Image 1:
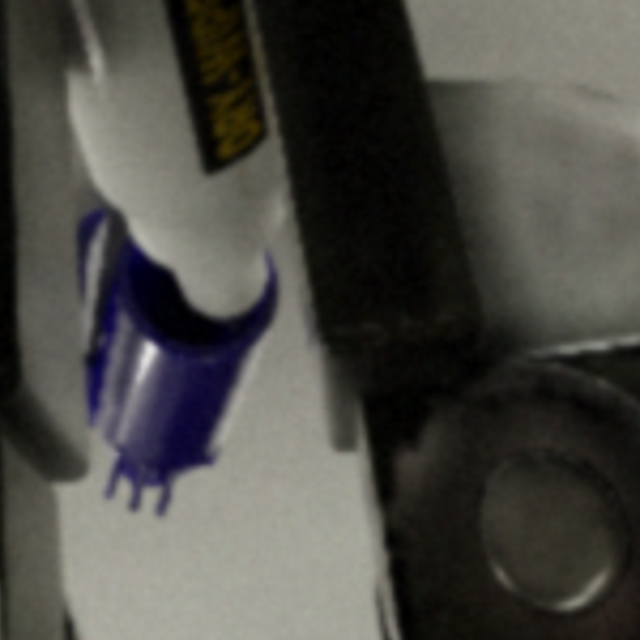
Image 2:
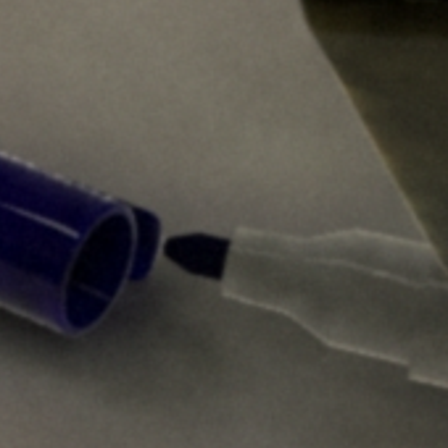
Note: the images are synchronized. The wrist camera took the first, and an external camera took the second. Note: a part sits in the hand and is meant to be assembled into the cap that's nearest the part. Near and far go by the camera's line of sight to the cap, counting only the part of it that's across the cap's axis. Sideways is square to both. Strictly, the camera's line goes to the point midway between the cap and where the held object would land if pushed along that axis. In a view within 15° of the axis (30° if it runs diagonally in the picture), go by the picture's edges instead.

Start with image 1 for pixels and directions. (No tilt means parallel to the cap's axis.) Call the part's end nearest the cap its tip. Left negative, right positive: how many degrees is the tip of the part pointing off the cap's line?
15°
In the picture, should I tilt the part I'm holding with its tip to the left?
Yes
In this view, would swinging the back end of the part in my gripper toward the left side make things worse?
Yes
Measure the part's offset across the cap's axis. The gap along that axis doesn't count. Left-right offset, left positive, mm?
-4.0 mm
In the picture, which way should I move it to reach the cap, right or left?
left
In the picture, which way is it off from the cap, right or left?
right
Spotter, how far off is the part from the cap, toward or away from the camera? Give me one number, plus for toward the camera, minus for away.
+6.8 mm
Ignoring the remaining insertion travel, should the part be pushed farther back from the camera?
Yes.
